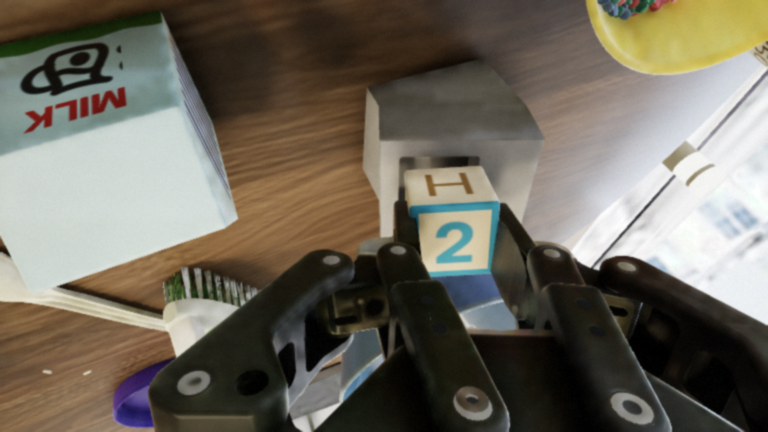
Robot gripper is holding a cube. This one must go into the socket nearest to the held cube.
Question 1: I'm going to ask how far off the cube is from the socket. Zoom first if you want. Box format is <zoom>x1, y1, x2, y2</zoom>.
<zoom>360, 110, 530, 280</zoom>
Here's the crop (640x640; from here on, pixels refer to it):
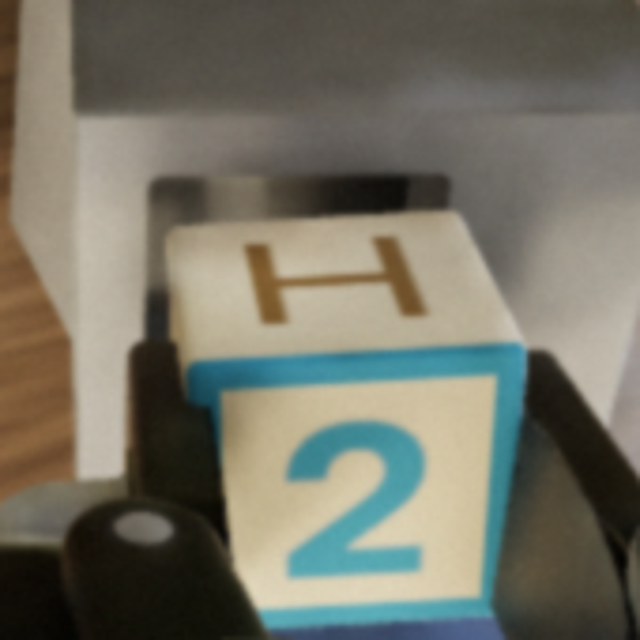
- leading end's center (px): (311, 343)
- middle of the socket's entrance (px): (288, 296)
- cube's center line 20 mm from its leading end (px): (337, 439)
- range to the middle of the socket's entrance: 18.9 cm
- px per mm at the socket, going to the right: 8.9
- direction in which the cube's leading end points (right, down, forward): [-0.02, -0.50, 0.86]
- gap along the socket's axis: 9.2 mm
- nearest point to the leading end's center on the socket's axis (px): (297, 348)
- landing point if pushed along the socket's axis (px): (301, 291)
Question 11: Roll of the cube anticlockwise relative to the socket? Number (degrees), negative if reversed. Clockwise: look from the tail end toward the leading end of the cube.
3
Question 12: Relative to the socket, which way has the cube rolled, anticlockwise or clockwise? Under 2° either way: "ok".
anticlockwise
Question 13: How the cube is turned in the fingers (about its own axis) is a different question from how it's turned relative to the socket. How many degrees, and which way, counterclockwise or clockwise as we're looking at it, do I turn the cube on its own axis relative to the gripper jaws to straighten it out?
6 degrees clockwise
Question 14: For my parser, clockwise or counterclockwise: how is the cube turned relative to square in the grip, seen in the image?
counterclockwise
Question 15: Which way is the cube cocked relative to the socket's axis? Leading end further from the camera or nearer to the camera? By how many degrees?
11° further
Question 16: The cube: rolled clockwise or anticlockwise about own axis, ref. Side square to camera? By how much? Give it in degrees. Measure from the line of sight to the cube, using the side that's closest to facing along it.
14° clockwise
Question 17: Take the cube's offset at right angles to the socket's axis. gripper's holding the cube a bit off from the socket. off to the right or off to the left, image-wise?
to the right
